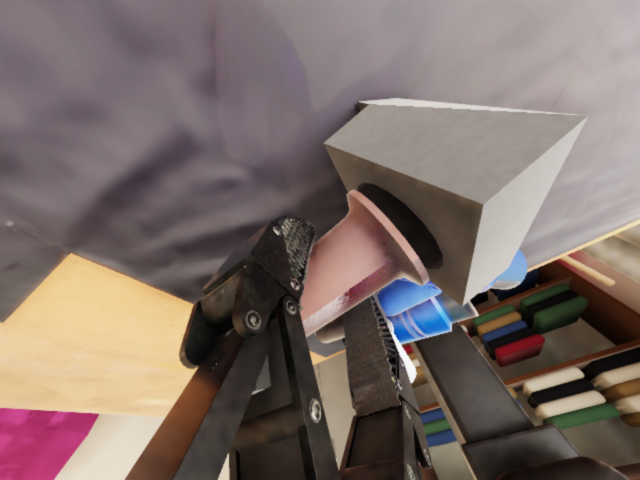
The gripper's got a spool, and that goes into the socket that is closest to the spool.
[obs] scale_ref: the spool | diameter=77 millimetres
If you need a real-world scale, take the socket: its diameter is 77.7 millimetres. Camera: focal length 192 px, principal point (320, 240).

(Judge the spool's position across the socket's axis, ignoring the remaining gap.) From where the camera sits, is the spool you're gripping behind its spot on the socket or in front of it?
In front
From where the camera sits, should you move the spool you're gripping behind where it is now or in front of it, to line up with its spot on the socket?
Behind
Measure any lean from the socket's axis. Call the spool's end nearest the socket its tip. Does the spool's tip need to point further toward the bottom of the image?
No
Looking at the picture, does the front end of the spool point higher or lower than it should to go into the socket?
lower
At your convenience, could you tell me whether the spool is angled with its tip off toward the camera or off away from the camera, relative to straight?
Toward
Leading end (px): (385, 235)
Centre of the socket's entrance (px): (393, 227)
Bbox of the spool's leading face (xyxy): [351, 190, 429, 281]
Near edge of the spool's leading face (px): (395, 226)
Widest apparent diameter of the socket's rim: 115 px
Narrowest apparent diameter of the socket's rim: 38 px
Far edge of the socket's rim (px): (383, 236)
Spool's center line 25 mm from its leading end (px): (356, 256)
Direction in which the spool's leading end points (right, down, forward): [0.78, -0.61, -0.12]
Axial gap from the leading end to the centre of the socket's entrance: 9.6 mm
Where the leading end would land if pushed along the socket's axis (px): (396, 226)
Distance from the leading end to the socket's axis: 5.7 mm
